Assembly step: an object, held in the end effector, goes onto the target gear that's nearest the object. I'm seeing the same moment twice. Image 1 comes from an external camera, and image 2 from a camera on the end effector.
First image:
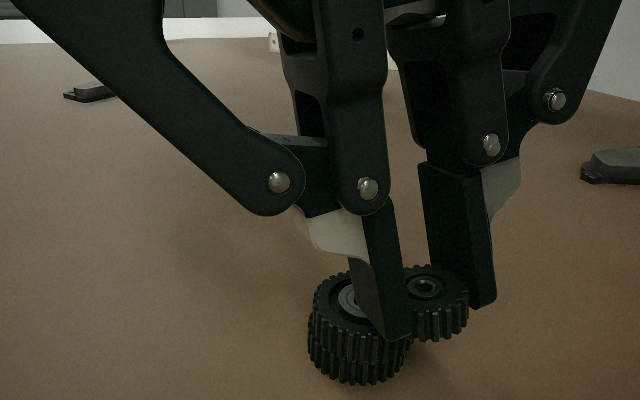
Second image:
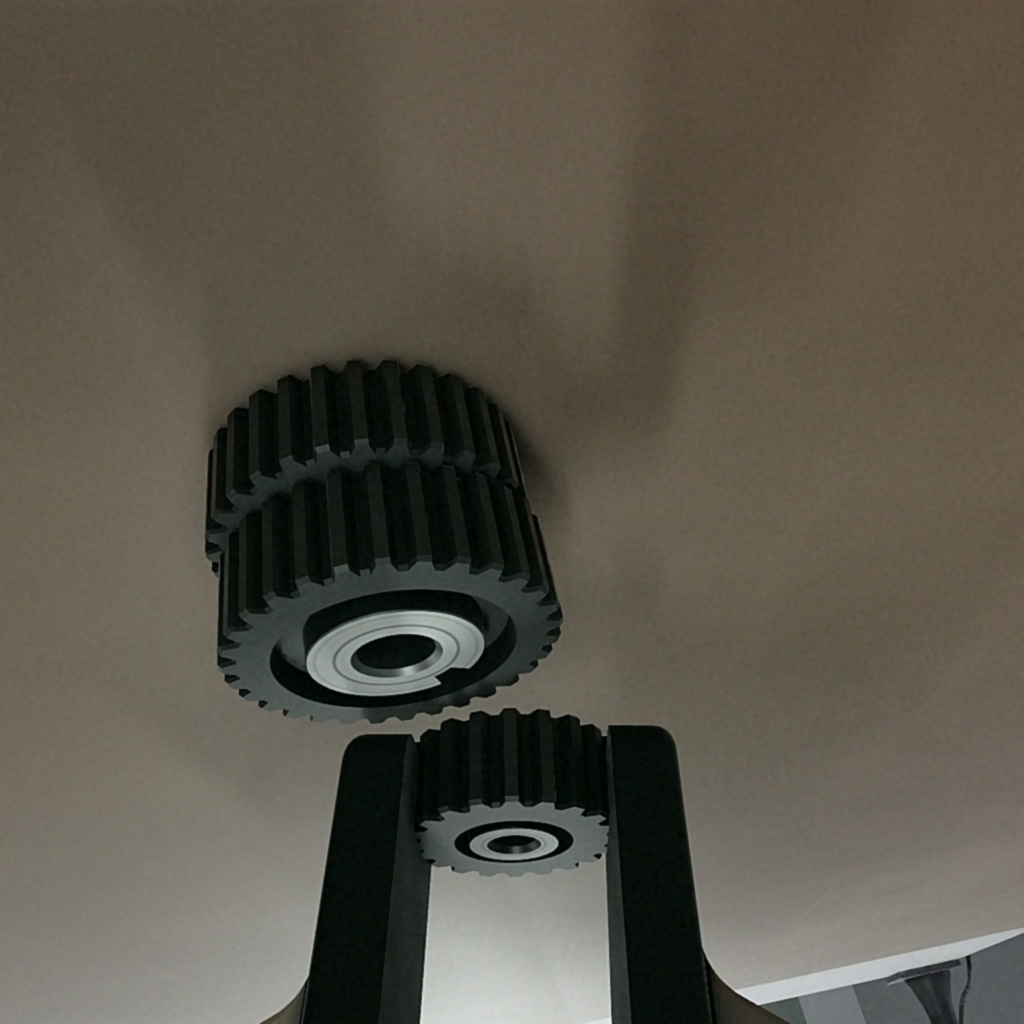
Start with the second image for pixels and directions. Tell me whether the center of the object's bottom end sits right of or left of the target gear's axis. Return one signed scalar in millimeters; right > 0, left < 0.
+10.0
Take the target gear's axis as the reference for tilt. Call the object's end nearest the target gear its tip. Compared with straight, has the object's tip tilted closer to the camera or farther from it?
Farther from the camera.
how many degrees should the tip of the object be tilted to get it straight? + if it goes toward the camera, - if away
+5°
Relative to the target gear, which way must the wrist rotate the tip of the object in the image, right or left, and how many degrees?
Left, 9 degrees
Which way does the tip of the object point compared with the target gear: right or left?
Right
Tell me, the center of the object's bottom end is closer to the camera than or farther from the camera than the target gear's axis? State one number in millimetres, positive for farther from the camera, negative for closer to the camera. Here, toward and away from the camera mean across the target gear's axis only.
+17.4
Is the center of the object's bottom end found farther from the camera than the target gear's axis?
Yes
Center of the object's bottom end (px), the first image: [426, 314]
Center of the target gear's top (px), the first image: [365, 298]
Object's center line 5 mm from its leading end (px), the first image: [425, 300]
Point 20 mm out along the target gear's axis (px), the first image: [370, 243]
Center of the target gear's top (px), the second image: [396, 656]
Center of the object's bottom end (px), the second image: [511, 754]
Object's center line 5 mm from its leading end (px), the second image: [512, 799]
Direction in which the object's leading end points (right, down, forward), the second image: [-0.03, -0.76, 0.65]
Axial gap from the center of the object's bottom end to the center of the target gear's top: 5.3 mm
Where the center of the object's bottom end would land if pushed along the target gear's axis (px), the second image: [503, 710]
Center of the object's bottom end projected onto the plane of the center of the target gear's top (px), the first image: [423, 329]
